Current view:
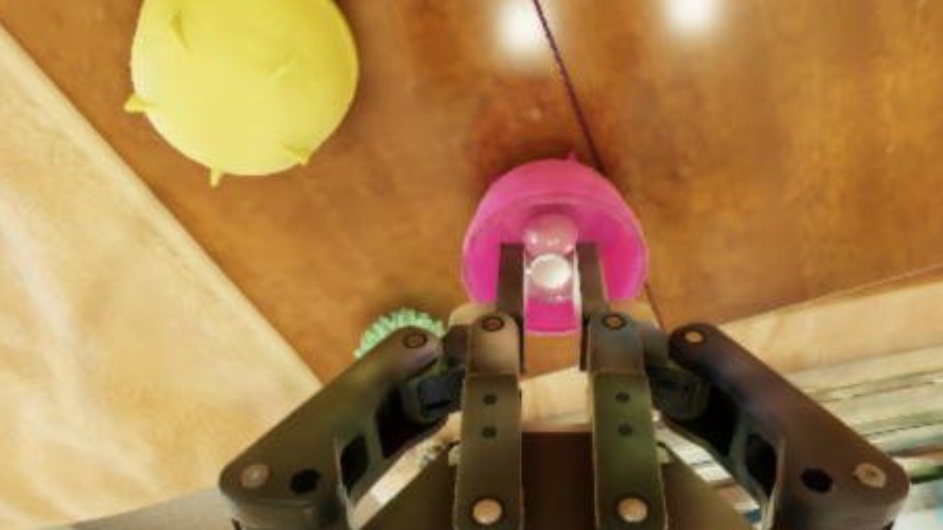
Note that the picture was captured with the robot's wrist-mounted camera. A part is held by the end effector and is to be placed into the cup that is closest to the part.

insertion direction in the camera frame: [-0.02, -0.70, 0.72]

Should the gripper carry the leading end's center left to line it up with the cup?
no

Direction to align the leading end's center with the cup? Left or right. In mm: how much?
1.1 mm right
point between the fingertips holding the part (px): [551, 269]

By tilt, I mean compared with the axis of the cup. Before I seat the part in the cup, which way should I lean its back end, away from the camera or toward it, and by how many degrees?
Away from the camera, by 12 degrees.

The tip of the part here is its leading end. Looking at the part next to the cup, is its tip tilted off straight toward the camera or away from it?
Its tip is tilted off away from the camera.
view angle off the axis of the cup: 42°
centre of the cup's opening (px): [554, 273]
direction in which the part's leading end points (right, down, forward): [0.03, -0.53, 0.84]

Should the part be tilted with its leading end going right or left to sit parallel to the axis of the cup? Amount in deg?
2° left
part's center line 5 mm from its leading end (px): [551, 280]
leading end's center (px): [551, 272]

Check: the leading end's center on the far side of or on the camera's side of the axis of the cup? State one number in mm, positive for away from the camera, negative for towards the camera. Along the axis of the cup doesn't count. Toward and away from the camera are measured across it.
-2.9
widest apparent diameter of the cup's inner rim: 172 px
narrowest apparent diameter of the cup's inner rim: 127 px
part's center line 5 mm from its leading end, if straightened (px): [552, 283]
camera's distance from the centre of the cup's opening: 21.6 cm
